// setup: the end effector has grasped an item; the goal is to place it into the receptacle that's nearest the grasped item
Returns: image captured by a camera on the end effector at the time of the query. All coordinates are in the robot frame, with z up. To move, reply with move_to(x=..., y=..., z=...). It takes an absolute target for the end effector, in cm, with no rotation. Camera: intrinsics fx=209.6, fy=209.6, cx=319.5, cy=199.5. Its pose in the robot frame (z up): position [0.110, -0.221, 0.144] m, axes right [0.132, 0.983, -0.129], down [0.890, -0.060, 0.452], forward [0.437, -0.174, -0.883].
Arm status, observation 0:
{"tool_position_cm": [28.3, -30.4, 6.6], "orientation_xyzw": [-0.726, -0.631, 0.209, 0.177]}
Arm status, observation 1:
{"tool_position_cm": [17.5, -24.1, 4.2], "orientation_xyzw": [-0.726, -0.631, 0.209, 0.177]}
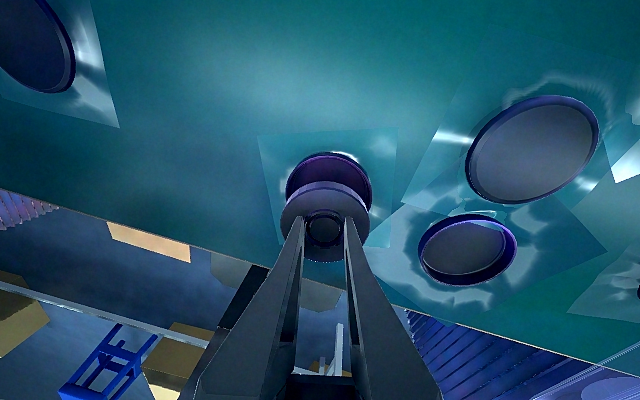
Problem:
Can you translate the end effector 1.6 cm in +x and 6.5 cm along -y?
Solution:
move_to(x=19.1, y=-30.6, z=4.2)
